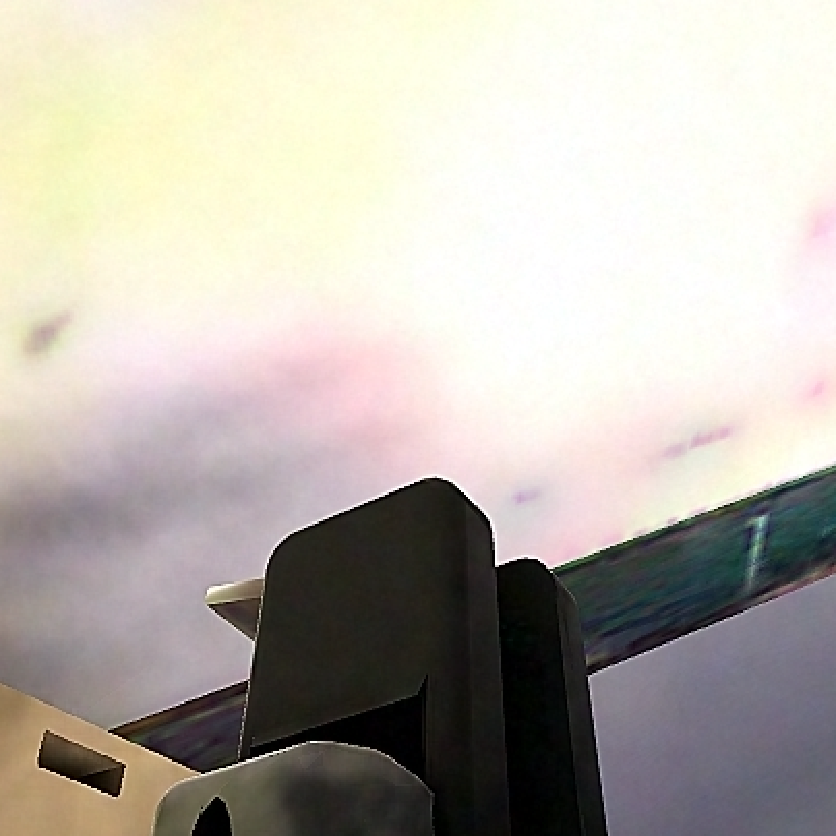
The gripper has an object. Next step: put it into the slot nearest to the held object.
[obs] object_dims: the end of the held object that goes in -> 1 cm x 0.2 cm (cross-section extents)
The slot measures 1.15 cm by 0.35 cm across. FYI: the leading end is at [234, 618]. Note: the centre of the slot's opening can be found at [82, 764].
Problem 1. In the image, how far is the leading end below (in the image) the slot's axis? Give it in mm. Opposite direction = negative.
-10
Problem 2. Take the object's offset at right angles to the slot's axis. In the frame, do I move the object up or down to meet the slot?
down
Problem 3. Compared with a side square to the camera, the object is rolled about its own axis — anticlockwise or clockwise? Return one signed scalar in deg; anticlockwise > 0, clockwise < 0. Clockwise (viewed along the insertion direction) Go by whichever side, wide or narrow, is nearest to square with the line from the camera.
-33
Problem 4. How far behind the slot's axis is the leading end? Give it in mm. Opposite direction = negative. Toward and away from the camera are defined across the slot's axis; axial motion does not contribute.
+9
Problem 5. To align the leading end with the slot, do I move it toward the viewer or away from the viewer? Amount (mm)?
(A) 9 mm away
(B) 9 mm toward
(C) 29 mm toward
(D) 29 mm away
B
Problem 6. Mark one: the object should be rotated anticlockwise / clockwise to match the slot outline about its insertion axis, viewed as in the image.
anticlockwise
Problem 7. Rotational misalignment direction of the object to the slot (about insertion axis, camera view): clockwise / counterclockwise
clockwise
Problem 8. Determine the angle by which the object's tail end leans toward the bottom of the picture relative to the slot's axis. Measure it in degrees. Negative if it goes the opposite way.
+8
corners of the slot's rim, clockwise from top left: [45, 729], [125, 764], [119, 798], [36, 765]
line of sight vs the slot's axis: 42°
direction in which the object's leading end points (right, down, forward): [-0.82, 0.28, 0.50]
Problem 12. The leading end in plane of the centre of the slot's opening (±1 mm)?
no
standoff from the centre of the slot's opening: 16 mm
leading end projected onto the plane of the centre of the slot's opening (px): [128, 654]
